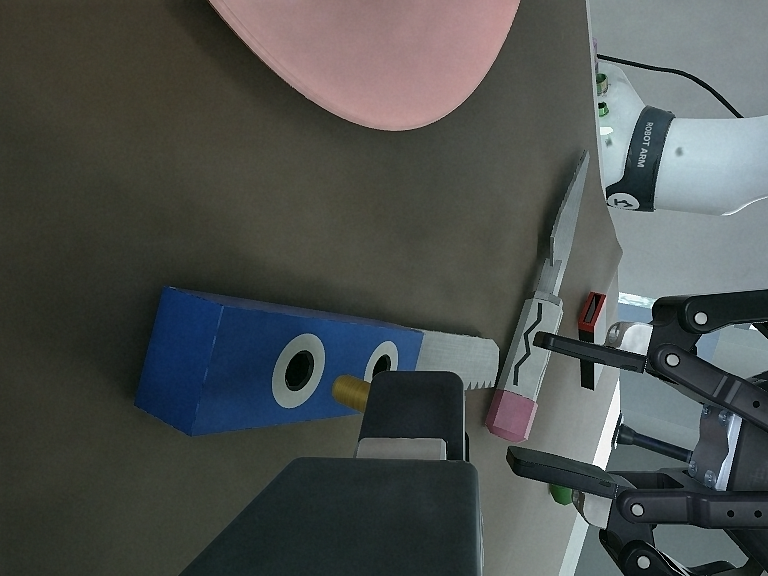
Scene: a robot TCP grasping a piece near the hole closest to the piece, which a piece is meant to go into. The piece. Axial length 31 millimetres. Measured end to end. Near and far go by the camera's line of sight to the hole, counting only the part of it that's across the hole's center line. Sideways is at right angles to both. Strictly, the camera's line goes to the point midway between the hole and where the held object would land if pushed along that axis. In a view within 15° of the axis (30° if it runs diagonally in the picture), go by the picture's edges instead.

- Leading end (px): (338, 386)
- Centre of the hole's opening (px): (300, 370)
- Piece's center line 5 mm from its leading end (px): (352, 392)
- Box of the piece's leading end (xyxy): [329, 373, 346, 399]
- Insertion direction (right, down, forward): [-0.83, -0.20, 0.52]
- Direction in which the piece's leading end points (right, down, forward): [-0.82, -0.22, 0.53]
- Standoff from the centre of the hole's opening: 9.4 mm
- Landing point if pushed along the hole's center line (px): (312, 376)
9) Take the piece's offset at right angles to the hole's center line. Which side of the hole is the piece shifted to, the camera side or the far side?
The far side, 6.3 mm.
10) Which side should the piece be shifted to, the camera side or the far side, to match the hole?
The camera side, 6.3 mm.
